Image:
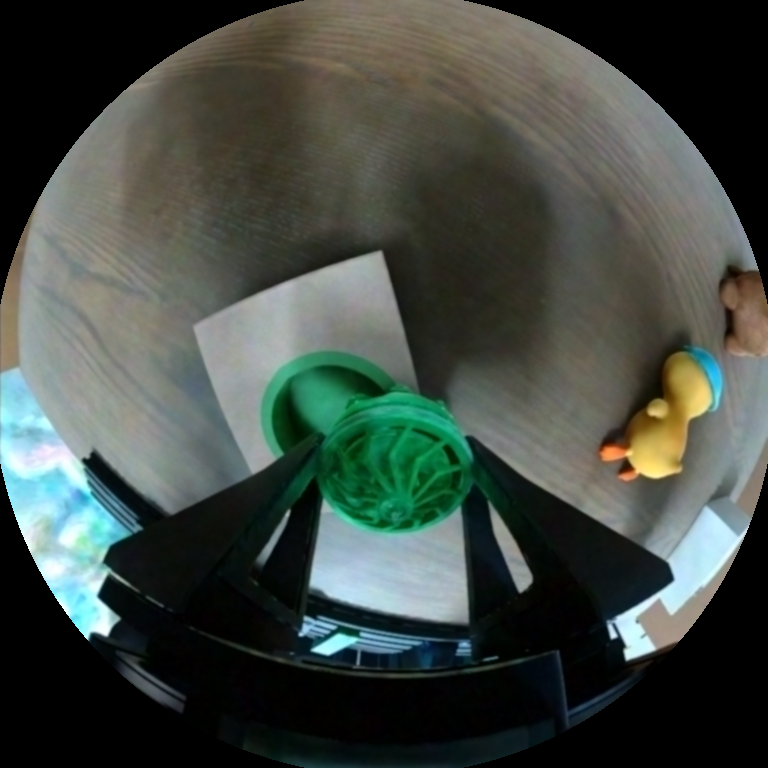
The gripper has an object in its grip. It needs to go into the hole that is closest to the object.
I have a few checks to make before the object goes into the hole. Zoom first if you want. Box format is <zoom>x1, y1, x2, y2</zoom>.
<zoom>210, 290, 570, 650</zoom>
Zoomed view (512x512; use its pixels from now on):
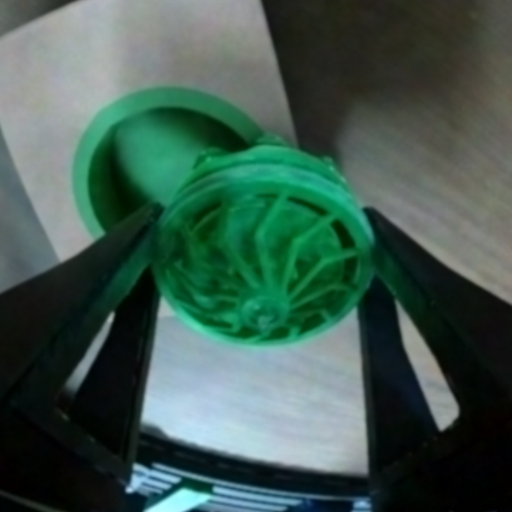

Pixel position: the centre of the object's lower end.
[262, 220]

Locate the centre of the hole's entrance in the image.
[173, 198]

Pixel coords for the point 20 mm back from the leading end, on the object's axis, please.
[262, 266]

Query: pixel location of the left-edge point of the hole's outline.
[86, 176]

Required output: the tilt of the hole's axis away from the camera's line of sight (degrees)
29°

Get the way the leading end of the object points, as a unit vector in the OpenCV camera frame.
[0.03, -0.33, 0.94]

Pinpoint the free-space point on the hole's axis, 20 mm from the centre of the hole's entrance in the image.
[156, 236]

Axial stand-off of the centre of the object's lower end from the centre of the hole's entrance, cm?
0.2 cm

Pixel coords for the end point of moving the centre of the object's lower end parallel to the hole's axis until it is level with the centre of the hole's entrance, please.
[262, 216]

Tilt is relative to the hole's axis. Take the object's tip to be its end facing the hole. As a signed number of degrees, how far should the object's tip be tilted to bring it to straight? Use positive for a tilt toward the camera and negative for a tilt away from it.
-3°

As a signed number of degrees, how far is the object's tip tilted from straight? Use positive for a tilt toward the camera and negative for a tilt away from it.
+3°
